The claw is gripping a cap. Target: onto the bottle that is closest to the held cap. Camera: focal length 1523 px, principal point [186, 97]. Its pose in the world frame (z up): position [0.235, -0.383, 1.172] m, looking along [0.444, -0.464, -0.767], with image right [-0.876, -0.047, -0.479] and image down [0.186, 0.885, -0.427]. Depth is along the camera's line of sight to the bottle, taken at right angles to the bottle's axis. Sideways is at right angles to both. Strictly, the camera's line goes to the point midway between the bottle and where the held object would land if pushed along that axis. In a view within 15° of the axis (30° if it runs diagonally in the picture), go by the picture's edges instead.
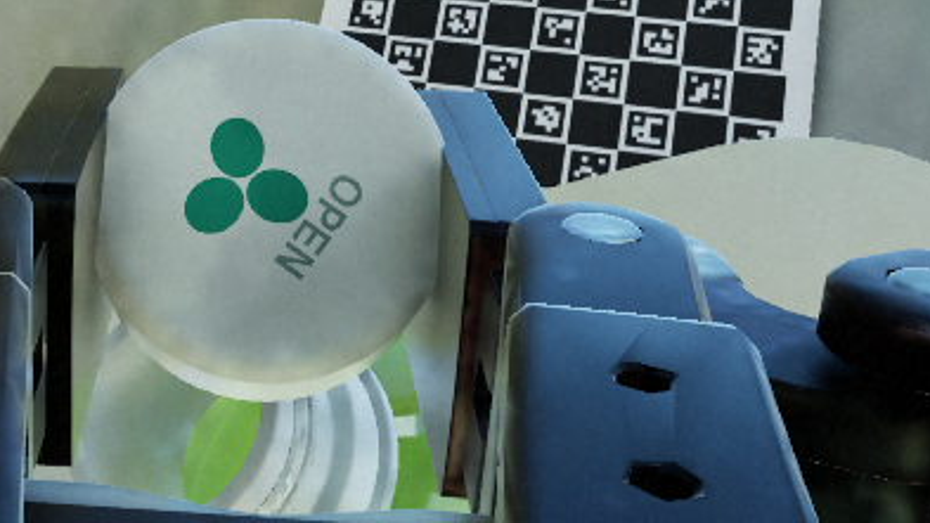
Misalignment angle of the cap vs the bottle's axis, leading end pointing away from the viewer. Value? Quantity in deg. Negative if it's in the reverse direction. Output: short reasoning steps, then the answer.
Leading end at [263, 233]
10 mm back along its center line: [266, 210]
If it were straight, that would be at [211, 190]
The difference has a component of 47.1 px toward the viewer
At about 9.68 px/mm, that's 47.1 / 9.68 = 4.9 mm
Its rear end leans asin(4.9 / 10) = 29° that way, so its leading end points away from the viewer
Answer: +29
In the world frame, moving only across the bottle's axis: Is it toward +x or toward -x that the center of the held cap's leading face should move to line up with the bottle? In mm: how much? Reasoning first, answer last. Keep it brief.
Move toward the bottom of the picture ≈ 19.2 mm, along [0.58, 0.81, 0.00]
Move away from the viewer ≈ 9.1 mm, along [0.81, -0.58, 0.00]
x: 19.2 × 0.58 + 9.1 × 0.81 = 18.5 mm
Answer: +x, 18.5 mm
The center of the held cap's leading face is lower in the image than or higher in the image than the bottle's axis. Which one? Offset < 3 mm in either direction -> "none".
higher
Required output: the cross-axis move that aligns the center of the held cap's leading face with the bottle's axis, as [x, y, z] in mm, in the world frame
[18.6, 10.2, 0.0]
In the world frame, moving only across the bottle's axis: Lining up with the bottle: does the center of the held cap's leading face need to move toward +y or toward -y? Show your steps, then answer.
Move toward the bottom of the picture ≈ 19.2 mm, along [0.58, 0.81, 0.00]
Move away from the viewer ≈ 9.1 mm, along [0.81, -0.58, 0.00]
y: 19.2 × 0.81 + 9.1 × -0.58 = 10.3 mm
Answer: +y
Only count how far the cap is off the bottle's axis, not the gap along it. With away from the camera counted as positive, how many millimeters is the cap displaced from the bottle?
-9.1 mm
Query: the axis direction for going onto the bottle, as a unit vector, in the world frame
[0.00, 0.00, -1.00]
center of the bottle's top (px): [167, 413]
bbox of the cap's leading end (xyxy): [97, 73, 431, 402]
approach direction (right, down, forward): [0.48, 0.43, 0.77]
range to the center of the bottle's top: 15.6 cm
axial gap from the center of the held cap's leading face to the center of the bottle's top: 16.6 mm
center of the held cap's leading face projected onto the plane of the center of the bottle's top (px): [338, 293]
